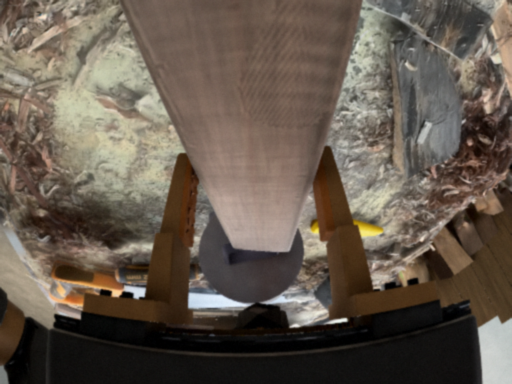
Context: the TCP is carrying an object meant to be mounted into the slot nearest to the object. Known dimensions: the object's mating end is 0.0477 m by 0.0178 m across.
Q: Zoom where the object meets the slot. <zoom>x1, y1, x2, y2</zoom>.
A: <zoom>180, 120, 380, 320</zoom>
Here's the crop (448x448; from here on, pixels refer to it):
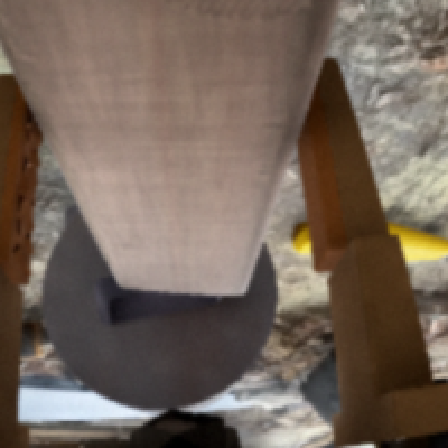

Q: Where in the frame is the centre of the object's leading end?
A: [184, 274]

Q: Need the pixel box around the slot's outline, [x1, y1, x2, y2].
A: [92, 254, 225, 326]

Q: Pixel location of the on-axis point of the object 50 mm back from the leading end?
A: [180, 233]

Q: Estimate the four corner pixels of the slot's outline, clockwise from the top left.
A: [92, 279], [213, 254], [225, 301], [100, 326]

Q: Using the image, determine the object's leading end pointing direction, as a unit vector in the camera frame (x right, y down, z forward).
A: [0.05, 0.43, 0.90]

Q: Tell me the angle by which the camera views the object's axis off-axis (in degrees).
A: 14 degrees

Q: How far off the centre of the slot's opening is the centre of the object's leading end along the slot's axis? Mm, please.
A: Unclear from nearly end-on: roughly 0 to 13 mm. A side view would settle it.

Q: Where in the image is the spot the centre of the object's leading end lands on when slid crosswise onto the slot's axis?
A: [155, 284]

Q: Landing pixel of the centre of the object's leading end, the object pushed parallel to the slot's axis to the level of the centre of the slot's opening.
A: [185, 281]

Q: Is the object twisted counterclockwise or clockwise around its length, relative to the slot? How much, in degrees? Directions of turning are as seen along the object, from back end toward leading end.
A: Clockwise, 16 degrees

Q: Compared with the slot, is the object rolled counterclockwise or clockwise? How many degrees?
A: Clockwise, 16 degrees

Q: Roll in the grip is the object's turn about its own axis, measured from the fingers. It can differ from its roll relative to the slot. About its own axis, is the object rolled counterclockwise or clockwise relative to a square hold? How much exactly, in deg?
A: Clockwise, 6 degrees

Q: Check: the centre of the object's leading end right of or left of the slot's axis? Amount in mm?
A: Right, 11 mm

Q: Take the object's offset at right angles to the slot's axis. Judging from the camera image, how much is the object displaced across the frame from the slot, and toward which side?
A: 11 mm toward the right

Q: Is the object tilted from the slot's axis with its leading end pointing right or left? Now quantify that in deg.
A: Left, 1 degree

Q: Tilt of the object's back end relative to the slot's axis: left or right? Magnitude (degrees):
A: Right, 1 degree

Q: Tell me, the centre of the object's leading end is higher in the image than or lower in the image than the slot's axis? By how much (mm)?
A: Higher, 4 mm
